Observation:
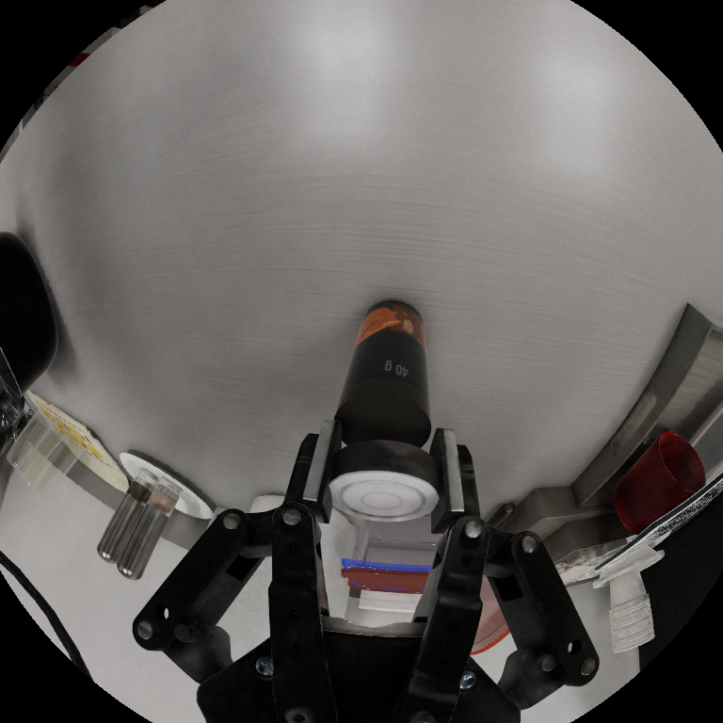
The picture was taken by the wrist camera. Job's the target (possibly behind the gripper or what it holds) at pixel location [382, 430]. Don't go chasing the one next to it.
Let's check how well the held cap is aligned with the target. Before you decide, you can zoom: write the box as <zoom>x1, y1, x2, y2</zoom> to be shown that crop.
<zoom>330, 370, 500, 540</zoom>
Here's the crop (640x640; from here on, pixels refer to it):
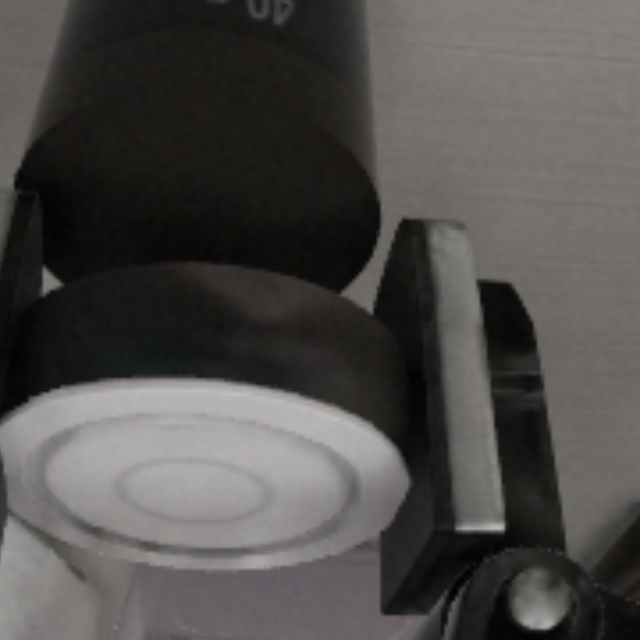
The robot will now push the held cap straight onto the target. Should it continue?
Not yet. Shift the held cap 3 mm to the left and 4 mm nearer to the camera. Then push it straight on.
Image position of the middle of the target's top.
[194, 225]
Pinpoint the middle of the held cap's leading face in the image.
[204, 382]
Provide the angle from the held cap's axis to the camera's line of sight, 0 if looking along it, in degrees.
59
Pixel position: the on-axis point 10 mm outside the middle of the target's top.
[186, 298]
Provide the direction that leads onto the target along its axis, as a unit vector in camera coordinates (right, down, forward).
[0.14, -0.59, 0.80]
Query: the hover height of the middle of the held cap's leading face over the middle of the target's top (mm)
18
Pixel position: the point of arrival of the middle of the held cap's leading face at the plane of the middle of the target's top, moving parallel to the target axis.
[217, 249]
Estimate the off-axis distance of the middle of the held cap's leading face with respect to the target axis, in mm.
5
